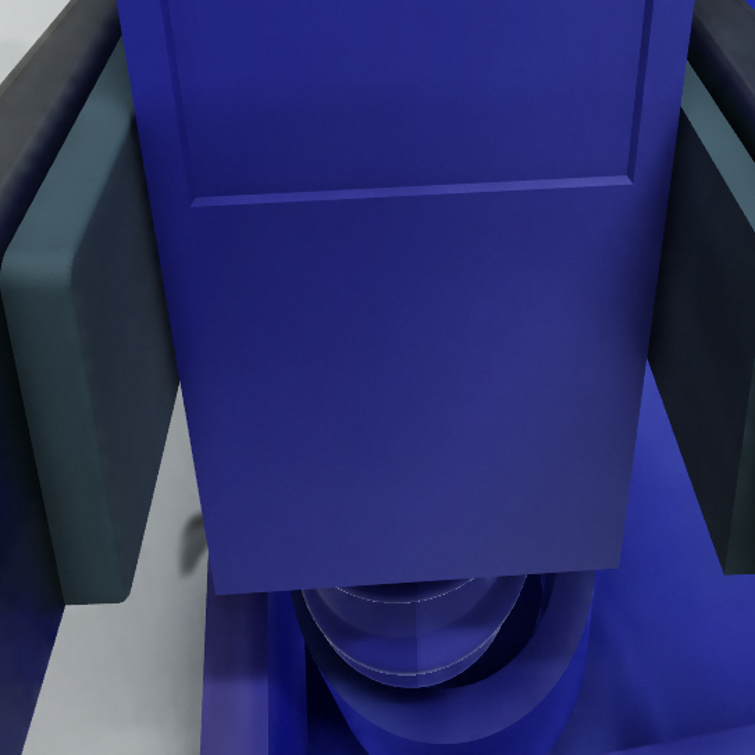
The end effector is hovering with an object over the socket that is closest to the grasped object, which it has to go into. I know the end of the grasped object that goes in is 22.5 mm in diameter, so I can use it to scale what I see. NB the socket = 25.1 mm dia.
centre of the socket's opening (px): (438, 531)
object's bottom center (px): (408, 564)
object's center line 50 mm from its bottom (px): (400, 176)
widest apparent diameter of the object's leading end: 233 px
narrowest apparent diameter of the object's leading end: 205 px
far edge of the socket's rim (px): (410, 407)
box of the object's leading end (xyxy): [307, 460, 512, 693]
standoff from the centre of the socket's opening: 4 mm
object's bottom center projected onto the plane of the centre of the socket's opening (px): (412, 578)
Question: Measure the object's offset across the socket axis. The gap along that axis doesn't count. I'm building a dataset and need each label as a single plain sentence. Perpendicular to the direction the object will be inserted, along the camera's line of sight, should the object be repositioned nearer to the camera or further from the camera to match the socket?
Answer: It should be repositioned further from the camera.
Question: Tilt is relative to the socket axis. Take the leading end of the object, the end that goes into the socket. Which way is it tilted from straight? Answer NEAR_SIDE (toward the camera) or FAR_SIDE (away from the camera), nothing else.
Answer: NEAR_SIDE
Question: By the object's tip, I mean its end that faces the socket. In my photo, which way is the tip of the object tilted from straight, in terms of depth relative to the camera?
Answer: Toward the camera
